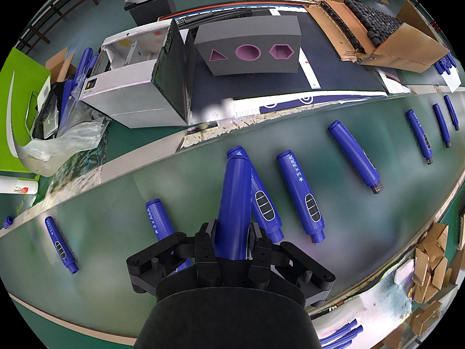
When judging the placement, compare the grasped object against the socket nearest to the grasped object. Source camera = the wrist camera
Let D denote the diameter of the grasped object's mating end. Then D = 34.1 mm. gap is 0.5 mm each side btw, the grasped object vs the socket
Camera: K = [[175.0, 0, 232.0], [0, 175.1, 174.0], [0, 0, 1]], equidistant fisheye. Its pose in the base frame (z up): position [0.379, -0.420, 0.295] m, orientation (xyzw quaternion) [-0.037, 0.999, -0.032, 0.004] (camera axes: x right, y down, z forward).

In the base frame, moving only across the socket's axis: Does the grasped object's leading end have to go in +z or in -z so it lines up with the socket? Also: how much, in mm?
Can't tell exactly from this view: somewhere between 3.0 mm -z and 8.0 mm +z. A closer look or another angle would help.
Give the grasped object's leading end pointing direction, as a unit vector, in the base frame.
[-0.02, -0.92, -0.39]
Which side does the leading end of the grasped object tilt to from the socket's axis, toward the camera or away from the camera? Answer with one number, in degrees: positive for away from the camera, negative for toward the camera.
+23
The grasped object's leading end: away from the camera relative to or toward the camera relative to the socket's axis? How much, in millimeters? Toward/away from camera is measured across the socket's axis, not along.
Can't tell exactly from this view: probably between 9.0 mm toward and 2.0 mm away. A closer look or another angle would help.
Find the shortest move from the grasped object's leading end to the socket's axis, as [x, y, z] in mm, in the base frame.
[-3.2, 0.0, 0.3]
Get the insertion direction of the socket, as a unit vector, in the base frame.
[0.00, -1.00, 0.00]
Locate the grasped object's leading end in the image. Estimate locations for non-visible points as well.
(239, 160)
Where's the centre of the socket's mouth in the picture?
(248, 52)
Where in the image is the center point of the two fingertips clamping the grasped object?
(233, 231)
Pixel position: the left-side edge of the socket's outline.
(237, 52)
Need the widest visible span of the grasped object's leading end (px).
22 px
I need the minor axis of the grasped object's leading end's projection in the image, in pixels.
11 px
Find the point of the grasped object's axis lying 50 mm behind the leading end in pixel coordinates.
(236, 197)
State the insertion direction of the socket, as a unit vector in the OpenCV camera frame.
[0.07, -1.00, 0.06]
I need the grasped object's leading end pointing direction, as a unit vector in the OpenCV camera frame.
[0.09, -0.89, 0.45]
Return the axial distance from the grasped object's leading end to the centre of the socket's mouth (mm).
176.7 mm
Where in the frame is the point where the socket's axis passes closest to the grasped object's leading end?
(242, 160)
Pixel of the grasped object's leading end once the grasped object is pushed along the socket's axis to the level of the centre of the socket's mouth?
(246, 52)
